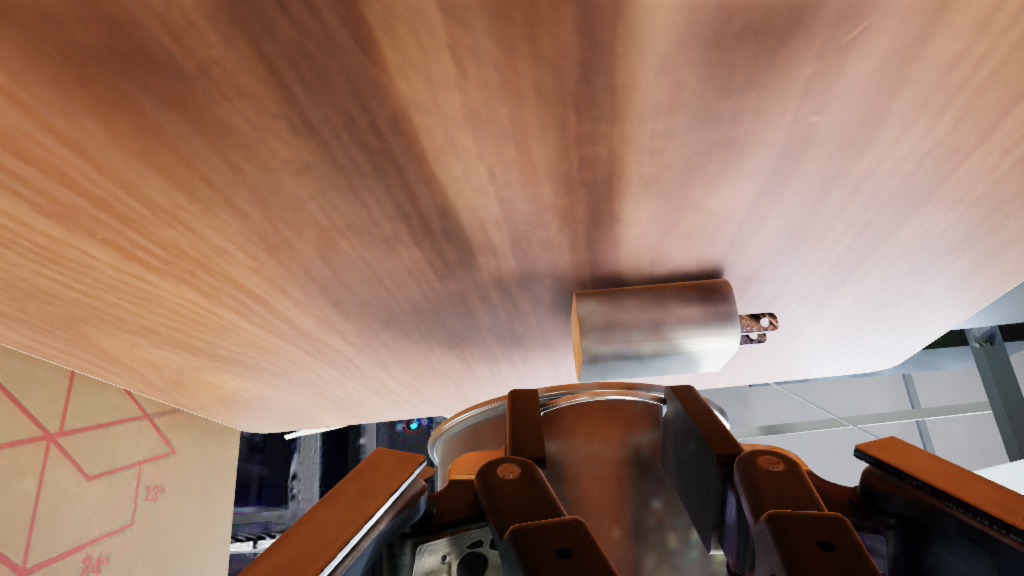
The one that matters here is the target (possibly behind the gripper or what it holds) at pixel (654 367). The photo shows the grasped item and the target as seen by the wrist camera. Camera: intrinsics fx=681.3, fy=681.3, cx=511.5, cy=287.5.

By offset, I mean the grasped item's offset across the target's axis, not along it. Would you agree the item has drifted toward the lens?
No
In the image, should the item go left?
No
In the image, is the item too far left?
Yes
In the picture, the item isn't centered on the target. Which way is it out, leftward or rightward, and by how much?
Leftward, 27.4 mm
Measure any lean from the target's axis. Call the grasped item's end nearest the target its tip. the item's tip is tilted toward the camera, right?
no
